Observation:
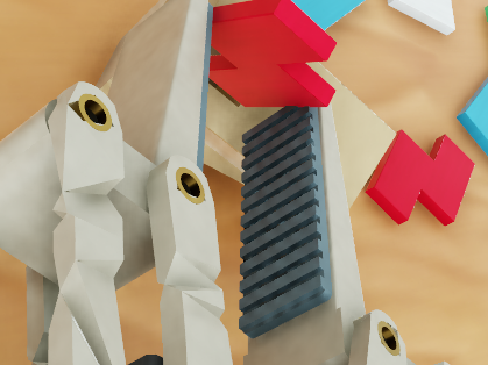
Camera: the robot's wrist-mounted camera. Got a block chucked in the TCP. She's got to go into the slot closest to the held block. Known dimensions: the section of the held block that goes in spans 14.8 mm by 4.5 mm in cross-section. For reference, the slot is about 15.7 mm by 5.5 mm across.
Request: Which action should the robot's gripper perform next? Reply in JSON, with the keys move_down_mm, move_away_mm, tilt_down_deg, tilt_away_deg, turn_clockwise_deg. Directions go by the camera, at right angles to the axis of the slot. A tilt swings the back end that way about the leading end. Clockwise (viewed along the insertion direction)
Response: {"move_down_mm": -0.1, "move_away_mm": 0.0, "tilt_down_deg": 11, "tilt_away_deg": 1, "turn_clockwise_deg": -1}

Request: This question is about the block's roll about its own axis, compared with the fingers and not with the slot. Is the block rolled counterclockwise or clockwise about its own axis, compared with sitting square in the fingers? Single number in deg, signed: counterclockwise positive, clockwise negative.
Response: 0
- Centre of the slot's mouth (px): (222, 79)
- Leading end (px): (227, 81)
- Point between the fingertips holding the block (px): (230, 76)
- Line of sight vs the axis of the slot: 32°
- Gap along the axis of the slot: 2 mm
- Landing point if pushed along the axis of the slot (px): (222, 80)
